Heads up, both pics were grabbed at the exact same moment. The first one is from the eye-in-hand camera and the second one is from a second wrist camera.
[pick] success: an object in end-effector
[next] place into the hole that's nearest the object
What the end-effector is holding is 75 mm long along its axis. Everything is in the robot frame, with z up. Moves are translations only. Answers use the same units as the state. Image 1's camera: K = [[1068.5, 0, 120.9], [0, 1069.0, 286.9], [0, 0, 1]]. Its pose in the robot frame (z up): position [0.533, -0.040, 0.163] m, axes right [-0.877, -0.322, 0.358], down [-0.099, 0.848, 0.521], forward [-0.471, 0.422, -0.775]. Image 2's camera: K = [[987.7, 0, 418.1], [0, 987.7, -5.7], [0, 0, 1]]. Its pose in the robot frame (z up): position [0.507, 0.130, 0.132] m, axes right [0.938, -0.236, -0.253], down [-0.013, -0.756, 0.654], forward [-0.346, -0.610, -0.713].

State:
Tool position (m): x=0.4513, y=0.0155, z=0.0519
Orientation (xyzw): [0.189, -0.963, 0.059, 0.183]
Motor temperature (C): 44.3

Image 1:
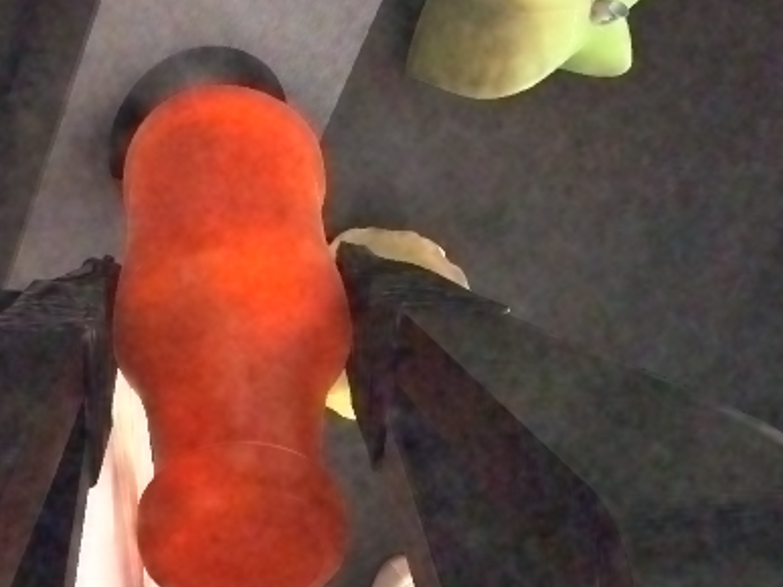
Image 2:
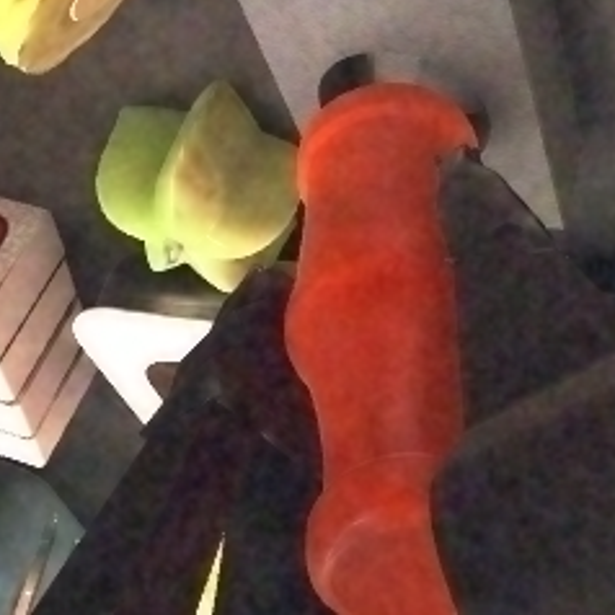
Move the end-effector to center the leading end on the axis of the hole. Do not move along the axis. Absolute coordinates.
x=0.4512, y=0.0148, z=0.0519

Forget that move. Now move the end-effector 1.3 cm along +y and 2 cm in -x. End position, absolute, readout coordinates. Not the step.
x=0.4313, y=0.0285, z=0.0519
